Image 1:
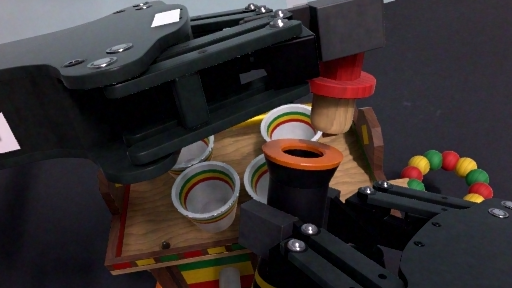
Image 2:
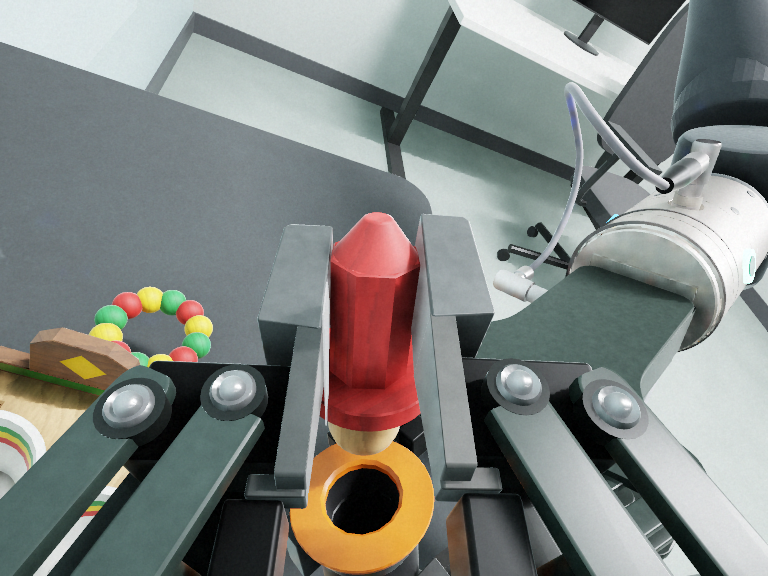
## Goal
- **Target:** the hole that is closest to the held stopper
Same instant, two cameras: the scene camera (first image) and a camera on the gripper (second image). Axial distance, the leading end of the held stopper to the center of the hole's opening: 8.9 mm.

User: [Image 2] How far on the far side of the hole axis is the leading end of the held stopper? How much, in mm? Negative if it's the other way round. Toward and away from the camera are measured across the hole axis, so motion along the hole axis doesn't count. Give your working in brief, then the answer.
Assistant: Image 2: leading end at (363, 429), hole at (361, 494)
Image 1: leading end at (329, 126), hole at (302, 150)
Let g be the gap along the axis, d the offset away from image 2's camera, and s the offset to the right in image 2
s ≈ 2.0 mm
In image 2 it looks 11.5 mm out along the axis: 0.56 g + 0.83 d - 0.02 s = 11.5
In image 1 it looks 9.0 mm out along the axis: 0.95 g + 0.13 d - 0.27 s = 9.0
Solving: g = 9.0 mm, d = 7.9 mm
Answer: 7.9
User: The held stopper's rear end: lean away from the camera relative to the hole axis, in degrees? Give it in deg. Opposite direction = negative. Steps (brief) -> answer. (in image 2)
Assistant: Leading end at (363, 429)
30 mm back along its center line: (372, 305)
If it were straight, that would be at (347, 302)
The difference has a component of 5.3 px towards the camera
At about 3.37 px/mm, that's 5.3 / 3.37 = 1.6 mm
Its rear end leans asin(1.6 / 30) = 3° that way, so its leading end points away from the camera
Answer: -3
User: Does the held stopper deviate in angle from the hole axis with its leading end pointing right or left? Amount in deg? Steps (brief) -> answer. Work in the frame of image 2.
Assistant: Leading end at (363, 429)
30 mm back along its center line: (372, 305)
If it were straight, that would be at (347, 302)
The difference has a component of 23.5 px right
At about 6.19 px/mm, that's 23.5 / 6.19 = 3.8 mm
Its rear end leans asin(3.8 / 30) = 7° that way, so its leading end points left
Answer: left, 7°
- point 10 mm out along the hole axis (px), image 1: (306, 122)
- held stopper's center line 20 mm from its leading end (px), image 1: (338, 68)
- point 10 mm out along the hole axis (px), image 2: (357, 461)
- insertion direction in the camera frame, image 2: [0.06, 0.85, 0.52]
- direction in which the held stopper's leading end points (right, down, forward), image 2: [-0.07, 0.84, 0.54]
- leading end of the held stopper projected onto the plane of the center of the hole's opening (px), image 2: (367, 458)
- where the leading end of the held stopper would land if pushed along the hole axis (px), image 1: (326, 151)
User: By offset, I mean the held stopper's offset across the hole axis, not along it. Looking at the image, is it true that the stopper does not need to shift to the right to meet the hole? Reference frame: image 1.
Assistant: Yes
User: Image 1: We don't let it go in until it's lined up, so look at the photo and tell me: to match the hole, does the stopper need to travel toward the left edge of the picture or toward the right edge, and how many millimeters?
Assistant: Toward the left edge, 8.0 mm
